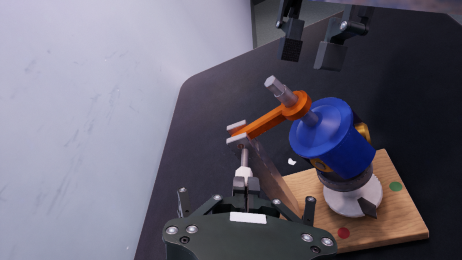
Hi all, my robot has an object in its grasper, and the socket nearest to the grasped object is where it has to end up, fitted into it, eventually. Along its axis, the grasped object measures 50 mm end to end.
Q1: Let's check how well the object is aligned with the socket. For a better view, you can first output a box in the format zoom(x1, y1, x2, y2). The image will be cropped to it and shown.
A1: zoom(190, 110, 290, 210)
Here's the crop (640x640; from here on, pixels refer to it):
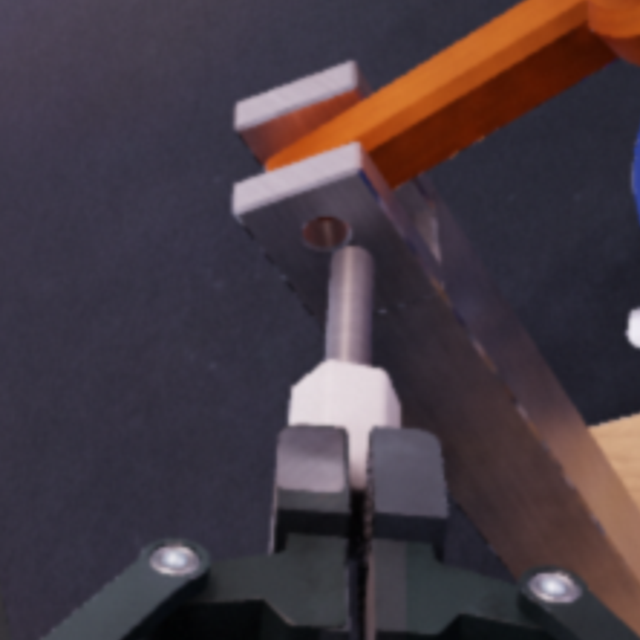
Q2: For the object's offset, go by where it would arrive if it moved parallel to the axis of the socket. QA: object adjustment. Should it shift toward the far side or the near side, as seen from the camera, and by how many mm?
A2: Near side, 2 mm
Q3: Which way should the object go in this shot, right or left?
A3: It should go left.
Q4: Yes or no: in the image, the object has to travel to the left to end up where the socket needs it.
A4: Yes
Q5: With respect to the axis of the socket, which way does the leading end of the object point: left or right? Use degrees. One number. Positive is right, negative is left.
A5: 3
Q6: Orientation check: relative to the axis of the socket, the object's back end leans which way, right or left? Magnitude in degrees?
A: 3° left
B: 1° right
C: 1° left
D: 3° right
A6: A
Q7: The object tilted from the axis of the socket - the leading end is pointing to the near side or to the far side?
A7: far side
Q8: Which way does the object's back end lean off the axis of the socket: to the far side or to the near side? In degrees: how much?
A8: near side, 11°
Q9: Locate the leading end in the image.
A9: (352, 259)
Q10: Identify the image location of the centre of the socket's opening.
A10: (325, 233)
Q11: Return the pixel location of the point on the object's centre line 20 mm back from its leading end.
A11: (348, 354)
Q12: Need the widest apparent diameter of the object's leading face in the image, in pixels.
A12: 42 px
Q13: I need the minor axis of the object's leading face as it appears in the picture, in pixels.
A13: 33 px
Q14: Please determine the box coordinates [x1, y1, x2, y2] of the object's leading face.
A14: [331, 242, 373, 275]
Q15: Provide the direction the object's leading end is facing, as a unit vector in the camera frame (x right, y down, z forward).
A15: [0.07, -0.56, 0.82]
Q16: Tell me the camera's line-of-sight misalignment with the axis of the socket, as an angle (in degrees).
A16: 49°
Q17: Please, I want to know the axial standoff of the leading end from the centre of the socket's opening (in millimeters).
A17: 3 mm
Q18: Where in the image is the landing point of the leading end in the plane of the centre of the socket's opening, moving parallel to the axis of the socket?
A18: (352, 242)
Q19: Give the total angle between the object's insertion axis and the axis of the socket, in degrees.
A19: 11°
